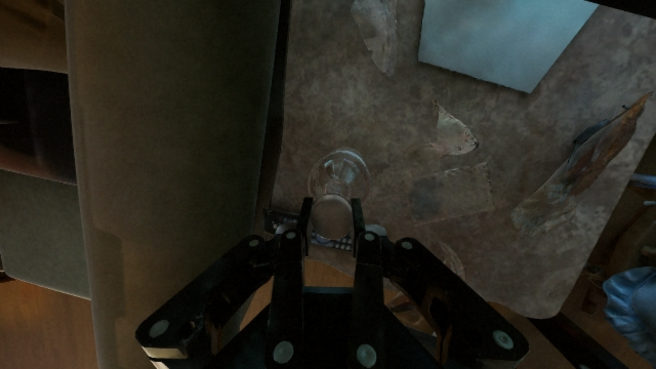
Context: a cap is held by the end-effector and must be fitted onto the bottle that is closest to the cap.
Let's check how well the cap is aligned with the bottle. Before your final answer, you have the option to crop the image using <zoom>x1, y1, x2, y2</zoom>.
<zoom>280, 150, 390, 260</zoom>
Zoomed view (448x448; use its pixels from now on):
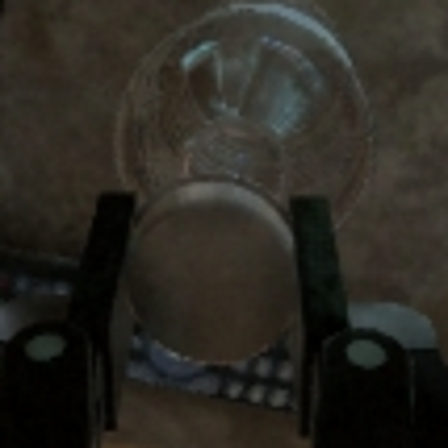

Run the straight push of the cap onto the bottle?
No. Move the cap 4.4 mm toward the camera. Then push it straight on.
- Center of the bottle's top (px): (231, 184)
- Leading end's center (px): (213, 255)
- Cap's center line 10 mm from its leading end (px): (208, 275)
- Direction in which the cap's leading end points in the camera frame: [0.10, -0.20, 0.97]

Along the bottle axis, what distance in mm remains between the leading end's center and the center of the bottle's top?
Can't tell exactly at this size: roughly 21 to 41 mm. A closer look would settle it.
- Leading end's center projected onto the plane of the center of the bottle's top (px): (226, 204)
